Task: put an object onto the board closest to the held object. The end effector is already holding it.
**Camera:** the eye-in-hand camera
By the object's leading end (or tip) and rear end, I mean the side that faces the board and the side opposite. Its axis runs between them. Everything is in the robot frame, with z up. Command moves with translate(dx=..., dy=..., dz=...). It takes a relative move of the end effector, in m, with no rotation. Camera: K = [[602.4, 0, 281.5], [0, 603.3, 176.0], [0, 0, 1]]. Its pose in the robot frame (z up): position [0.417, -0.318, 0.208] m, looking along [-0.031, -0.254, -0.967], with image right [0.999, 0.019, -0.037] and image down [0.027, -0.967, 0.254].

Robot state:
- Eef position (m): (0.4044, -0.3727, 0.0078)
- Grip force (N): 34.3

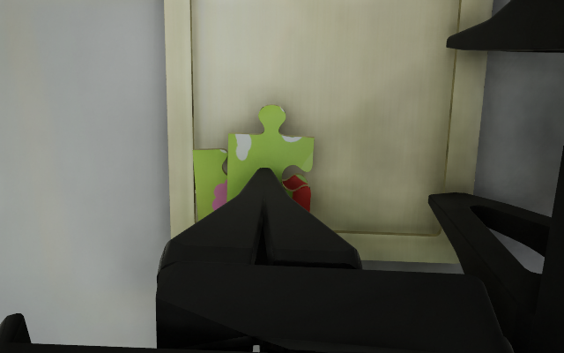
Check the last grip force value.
34.3 N
